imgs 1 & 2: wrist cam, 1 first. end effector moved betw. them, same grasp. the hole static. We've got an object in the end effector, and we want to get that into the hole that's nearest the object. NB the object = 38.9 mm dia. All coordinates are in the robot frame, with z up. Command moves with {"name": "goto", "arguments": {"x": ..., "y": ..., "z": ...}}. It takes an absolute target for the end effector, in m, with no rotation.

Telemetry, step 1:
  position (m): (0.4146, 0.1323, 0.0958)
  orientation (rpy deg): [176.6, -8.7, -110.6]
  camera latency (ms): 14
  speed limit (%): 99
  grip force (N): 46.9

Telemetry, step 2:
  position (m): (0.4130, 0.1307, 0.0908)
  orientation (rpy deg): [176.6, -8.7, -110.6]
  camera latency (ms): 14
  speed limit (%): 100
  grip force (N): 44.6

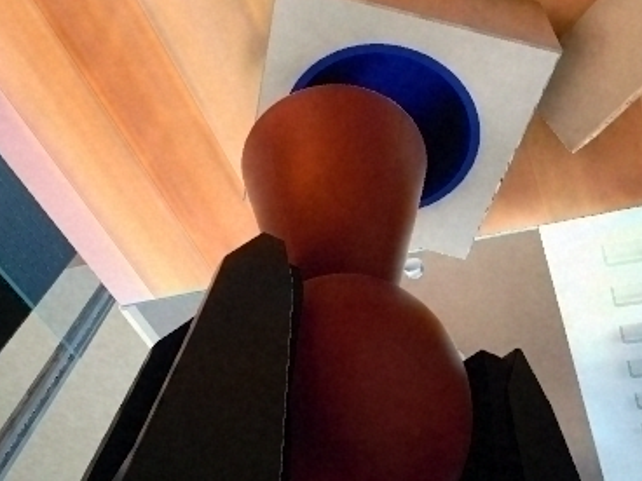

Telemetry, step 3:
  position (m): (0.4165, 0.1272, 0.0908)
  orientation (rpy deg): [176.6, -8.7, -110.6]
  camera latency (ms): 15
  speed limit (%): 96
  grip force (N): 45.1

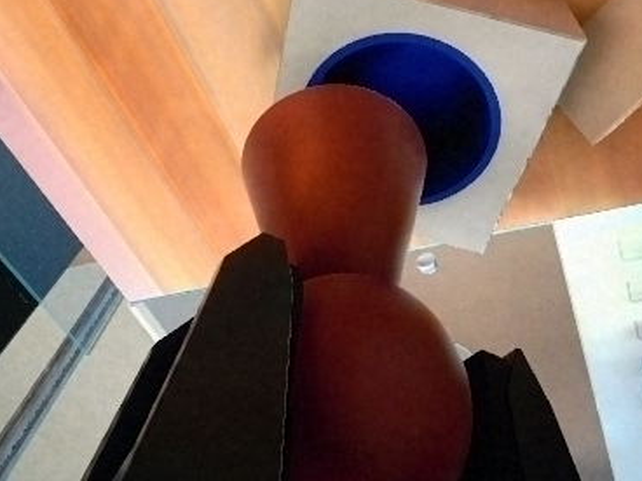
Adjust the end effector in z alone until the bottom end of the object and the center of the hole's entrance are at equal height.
{"name": "goto", "arguments": {"x": 0.4165, "y": 0.1272, "z": 0.0766}}
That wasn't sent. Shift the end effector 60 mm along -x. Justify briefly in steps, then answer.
Now at (0.4165, 0.1272, 0.0908)
Move by (-0.0600, 0.0000, 0.0000)
x: 0.4165 - 0.0600 = 0.3565
y: 0.1272 + 0.0000 = 0.1272
z: 0.0908 + 0.0000 = 0.0908
Answer: {"name": "goto", "arguments": {"x": 0.3565, "y": 0.1272, "z": 0.0908}}
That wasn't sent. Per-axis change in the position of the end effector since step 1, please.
(0.0019, -0.0051, -0.0050)
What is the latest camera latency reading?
15 ms
